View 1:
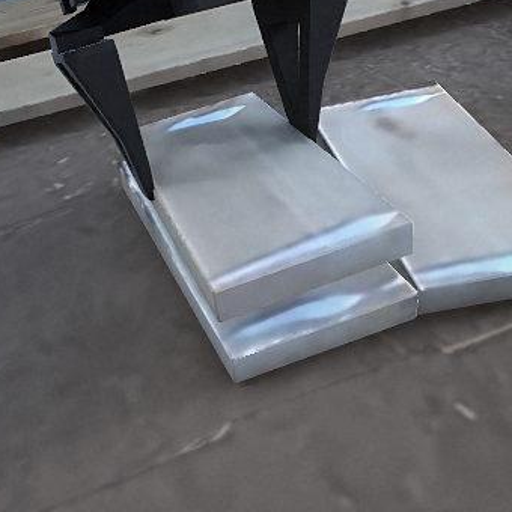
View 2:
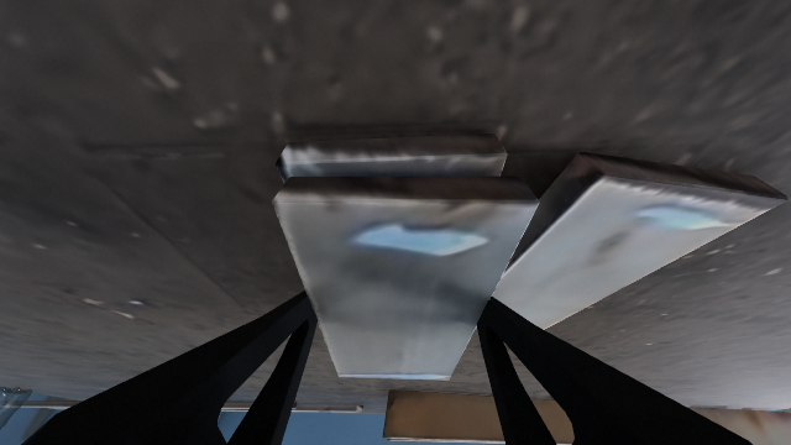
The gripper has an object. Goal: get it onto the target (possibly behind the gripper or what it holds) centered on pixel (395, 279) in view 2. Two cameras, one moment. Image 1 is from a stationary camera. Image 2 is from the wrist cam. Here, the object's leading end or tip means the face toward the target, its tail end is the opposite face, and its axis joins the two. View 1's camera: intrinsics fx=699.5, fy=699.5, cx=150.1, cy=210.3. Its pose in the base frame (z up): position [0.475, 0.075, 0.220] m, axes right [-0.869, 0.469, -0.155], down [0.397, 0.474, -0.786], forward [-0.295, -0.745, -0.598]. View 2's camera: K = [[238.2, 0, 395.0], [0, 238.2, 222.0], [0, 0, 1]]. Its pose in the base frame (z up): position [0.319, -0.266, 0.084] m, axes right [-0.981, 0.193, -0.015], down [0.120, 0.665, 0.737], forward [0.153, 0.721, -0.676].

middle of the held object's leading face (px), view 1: (241, 196)
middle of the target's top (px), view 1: (240, 216)
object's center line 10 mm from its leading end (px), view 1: (238, 177)
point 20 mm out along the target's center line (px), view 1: (237, 181)
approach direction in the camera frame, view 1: [0.16, 0.79, 0.60]
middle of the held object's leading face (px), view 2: (396, 300)
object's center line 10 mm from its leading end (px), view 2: (395, 318)
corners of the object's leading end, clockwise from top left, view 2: (282, 169), (521, 176), (446, 358), (342, 355)
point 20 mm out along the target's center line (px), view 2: (394, 314)
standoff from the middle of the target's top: 12.2 mm
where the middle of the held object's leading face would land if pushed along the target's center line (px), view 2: (396, 280)
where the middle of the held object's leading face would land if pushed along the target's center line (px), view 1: (243, 217)
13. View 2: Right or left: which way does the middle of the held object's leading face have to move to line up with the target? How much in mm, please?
0.8 mm left
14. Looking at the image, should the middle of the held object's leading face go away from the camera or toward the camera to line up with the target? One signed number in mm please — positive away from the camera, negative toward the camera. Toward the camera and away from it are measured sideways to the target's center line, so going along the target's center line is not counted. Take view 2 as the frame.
-1.5
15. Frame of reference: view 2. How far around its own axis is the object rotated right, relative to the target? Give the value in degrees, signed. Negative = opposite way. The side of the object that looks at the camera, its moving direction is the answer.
3.2
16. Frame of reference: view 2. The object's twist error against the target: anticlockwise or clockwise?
The twist error is clockwise.
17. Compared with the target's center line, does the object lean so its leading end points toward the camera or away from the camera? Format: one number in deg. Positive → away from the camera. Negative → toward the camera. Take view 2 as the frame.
6.7
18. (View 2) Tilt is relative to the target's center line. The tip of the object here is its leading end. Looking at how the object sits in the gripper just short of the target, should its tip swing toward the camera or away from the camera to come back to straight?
Its tip should swing 6.7° toward the camera.
